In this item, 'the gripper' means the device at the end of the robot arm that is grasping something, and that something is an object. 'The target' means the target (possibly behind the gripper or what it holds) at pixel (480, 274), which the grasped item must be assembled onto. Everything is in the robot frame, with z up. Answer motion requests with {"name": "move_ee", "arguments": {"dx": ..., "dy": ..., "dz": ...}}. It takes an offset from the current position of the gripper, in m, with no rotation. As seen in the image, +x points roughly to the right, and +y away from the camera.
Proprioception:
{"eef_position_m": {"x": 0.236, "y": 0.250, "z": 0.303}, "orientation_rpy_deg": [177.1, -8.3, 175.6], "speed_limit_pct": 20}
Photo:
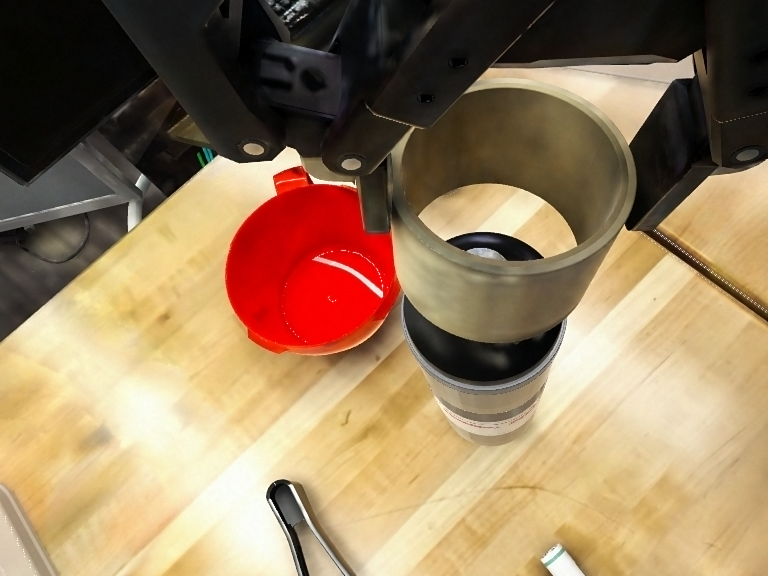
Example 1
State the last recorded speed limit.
20%
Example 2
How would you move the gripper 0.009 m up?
{"name": "move_ee", "arguments": {"dx": 0.000, "dy": 0.000, "dz": 0.009}}
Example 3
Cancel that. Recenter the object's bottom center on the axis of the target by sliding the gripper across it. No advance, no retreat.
{"name": "move_ee", "arguments": {"dx": -0.004, "dy": 0.004, "dz": 0.000}}
